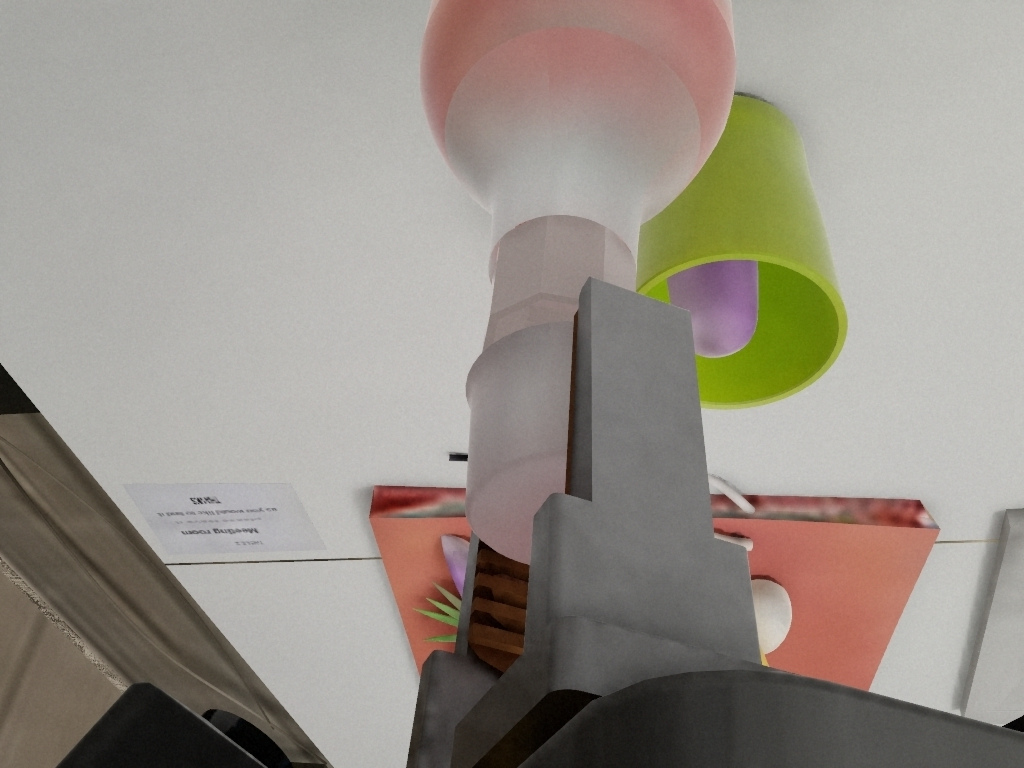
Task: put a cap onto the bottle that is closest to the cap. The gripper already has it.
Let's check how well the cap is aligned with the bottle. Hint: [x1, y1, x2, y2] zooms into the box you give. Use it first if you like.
[340, 190, 690, 540]
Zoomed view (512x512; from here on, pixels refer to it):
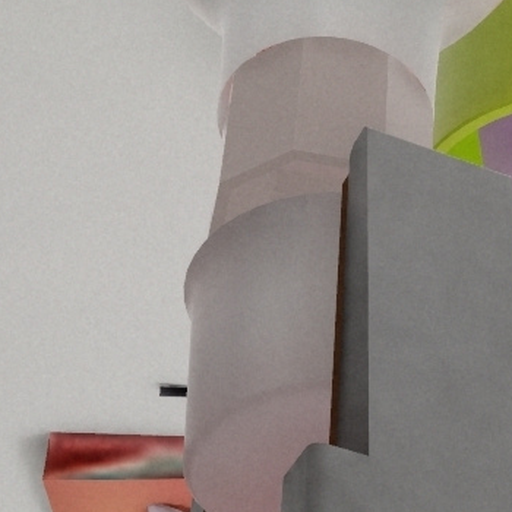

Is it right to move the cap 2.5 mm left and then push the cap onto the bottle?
Not yet. Tilt the cap's rear end 3.7 degrees left, pivoting on its leading end. Then make that move, and guide it straight on.
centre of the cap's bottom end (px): [336, 297]
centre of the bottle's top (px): [316, 231]
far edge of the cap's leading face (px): [328, 387]
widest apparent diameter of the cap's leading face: 306 px
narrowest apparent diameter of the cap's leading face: 195 px
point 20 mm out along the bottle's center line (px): [305, 379]
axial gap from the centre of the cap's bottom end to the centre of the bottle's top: 9.0 mm
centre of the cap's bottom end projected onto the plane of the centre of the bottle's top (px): [340, 233]
